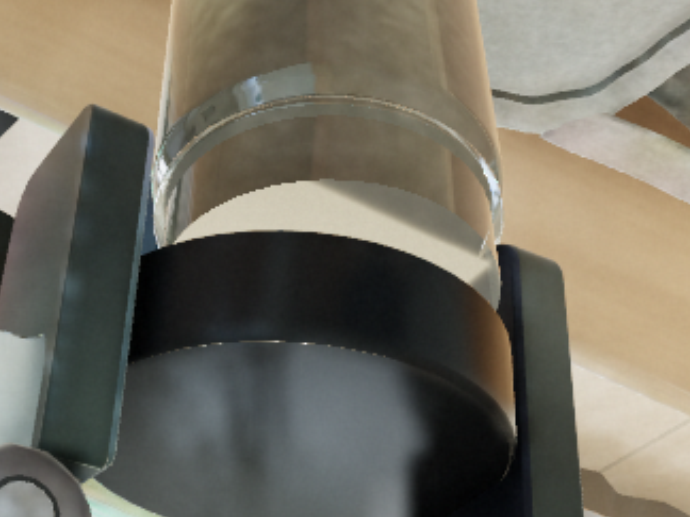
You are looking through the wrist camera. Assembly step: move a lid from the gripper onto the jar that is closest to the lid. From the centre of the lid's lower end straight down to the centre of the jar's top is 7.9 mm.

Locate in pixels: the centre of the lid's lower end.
(289, 353)
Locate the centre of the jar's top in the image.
(327, 296)
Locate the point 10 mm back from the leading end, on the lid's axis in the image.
(285, 445)
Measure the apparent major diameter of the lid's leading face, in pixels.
436
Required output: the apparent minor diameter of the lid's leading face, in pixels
222
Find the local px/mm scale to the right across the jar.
9.6
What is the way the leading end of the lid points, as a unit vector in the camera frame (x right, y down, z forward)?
[0.08, -0.77, 0.64]
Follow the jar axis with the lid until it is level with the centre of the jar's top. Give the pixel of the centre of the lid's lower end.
(289, 292)
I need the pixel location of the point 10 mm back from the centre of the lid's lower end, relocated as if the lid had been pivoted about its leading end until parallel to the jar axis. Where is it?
(288, 440)
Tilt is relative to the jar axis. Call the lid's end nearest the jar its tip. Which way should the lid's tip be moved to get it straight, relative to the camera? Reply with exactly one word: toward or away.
away
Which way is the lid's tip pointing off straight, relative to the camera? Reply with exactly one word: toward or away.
toward
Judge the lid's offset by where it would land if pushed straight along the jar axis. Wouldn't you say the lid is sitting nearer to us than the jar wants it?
Yes
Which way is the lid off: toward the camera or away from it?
Toward the camera, 0.8 mm.
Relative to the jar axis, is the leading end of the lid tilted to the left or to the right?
right
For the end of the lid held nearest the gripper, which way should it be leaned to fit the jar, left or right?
right
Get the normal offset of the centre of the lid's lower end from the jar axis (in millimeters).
4.1
